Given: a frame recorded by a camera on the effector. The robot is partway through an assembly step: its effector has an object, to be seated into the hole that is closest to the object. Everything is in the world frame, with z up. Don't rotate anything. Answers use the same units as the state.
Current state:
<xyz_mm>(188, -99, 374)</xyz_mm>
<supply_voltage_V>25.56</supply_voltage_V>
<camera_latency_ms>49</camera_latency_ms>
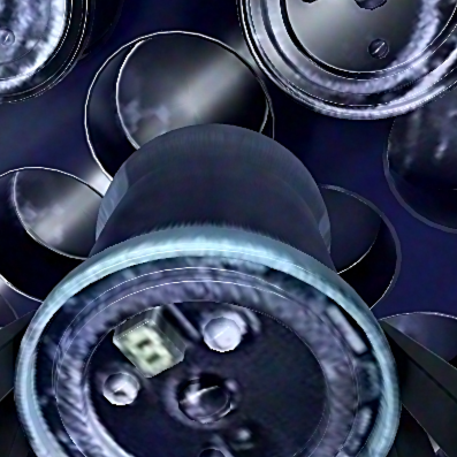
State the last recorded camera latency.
49 ms

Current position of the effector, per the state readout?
(188, -99, 374)

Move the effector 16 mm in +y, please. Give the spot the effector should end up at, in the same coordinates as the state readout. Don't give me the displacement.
(188, -83, 374)
